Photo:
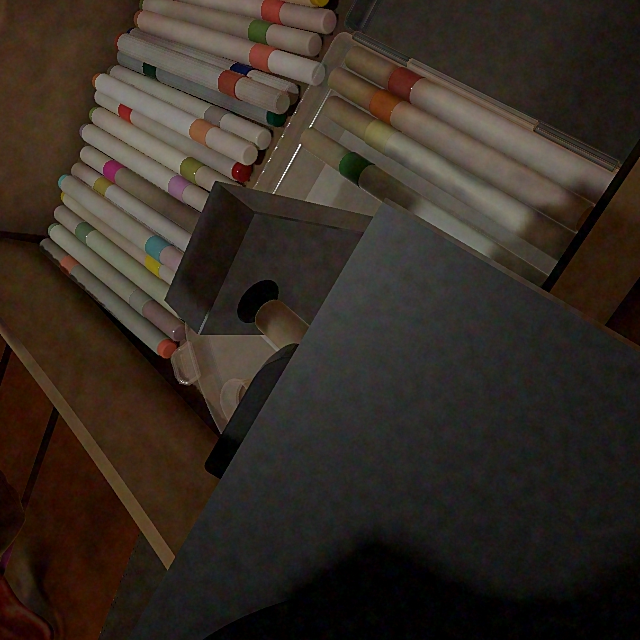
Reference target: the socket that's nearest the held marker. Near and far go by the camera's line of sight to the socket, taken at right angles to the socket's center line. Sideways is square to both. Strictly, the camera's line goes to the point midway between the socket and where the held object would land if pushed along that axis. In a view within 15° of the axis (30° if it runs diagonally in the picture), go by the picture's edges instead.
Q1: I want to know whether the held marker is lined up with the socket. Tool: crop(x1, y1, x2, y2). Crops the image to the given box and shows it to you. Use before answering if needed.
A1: crop(150, 190, 310, 350)
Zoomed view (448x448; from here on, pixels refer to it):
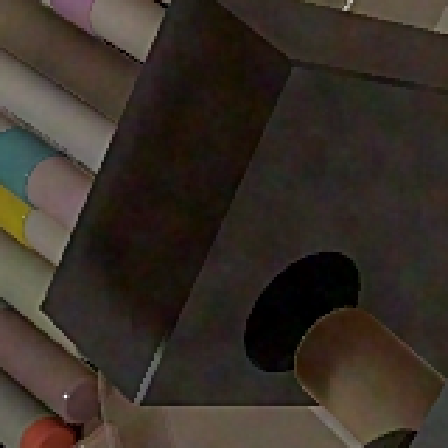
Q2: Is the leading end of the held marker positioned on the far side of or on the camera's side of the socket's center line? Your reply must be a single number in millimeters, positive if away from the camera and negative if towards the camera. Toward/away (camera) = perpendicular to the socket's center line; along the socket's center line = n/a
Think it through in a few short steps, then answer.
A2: Leading end at [330, 345], socket at [303, 312]
Gap along the axis ≈ 12.5 mm
Pushed straight in, it lands at [256, 278]
Its miss has a component of 58.3 px towards the camera
Scale that way ≈ 5.99 px/mm
Offset = 58.3 / 5.99 = 9.7 mm
So: -9.7
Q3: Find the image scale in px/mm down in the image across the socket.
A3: 9.5
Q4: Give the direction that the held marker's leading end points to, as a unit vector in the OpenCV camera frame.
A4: [-0.63, -0.54, 0.56]
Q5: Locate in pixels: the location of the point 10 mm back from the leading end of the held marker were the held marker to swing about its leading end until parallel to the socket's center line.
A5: [393, 402]
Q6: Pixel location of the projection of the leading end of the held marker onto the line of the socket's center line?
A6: [376, 378]
